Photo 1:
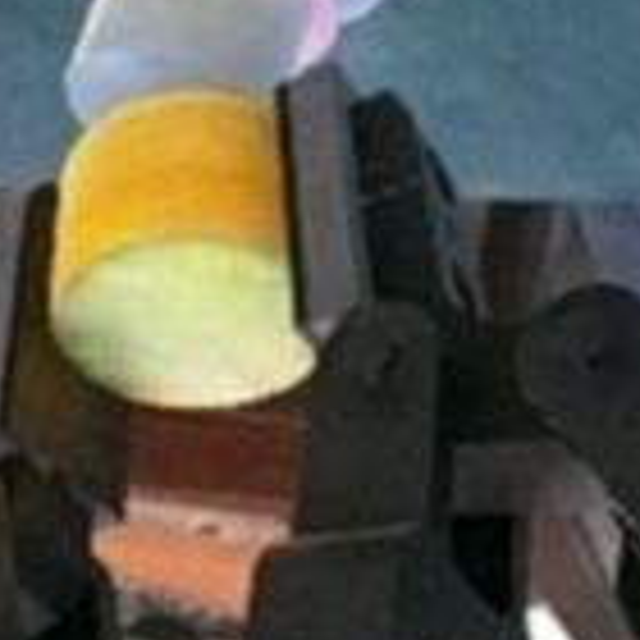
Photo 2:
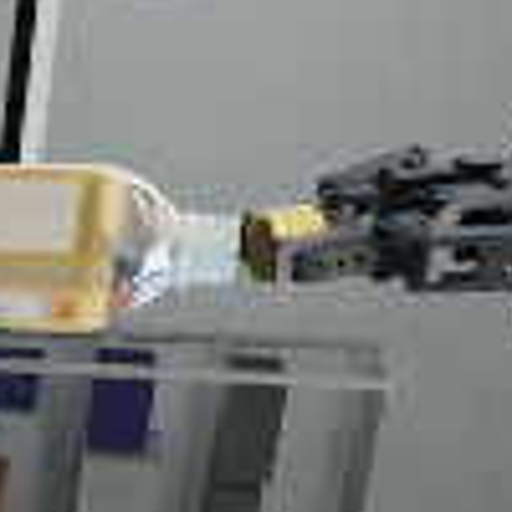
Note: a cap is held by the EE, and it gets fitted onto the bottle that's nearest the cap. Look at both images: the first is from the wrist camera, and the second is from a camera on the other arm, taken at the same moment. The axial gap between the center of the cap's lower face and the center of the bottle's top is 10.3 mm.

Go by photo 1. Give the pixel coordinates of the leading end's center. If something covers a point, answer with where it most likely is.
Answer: x=198, y=190
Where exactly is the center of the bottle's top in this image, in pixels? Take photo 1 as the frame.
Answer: x=166, y=117
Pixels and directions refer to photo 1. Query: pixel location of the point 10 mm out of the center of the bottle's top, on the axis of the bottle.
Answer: x=142, y=185
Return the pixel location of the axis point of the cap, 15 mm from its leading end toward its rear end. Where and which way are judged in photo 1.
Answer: x=198, y=288
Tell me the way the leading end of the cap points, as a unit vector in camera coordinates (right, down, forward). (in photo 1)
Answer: [-0.04, -0.64, 0.76]
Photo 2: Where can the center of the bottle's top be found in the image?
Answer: x=236, y=251
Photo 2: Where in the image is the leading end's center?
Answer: x=261, y=249
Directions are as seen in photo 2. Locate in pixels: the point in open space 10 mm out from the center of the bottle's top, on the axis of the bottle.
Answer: x=261, y=252
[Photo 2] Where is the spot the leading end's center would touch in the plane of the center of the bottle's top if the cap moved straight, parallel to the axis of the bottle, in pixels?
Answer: x=235, y=248
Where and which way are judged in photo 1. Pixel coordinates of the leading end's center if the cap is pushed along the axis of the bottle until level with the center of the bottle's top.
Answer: x=221, y=119
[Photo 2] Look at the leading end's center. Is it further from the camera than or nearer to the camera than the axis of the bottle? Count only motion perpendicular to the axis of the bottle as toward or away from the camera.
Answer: further
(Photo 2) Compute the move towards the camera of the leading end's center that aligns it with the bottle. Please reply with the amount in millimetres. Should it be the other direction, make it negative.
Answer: 8
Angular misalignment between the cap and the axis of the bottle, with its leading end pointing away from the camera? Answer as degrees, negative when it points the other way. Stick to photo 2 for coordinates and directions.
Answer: -19
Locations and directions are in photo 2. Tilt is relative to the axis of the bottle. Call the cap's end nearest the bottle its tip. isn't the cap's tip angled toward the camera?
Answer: yes
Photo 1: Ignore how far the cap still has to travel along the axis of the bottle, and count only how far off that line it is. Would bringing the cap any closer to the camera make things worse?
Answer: Yes
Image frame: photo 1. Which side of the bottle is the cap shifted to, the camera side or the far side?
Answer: The camera side, 4 mm.
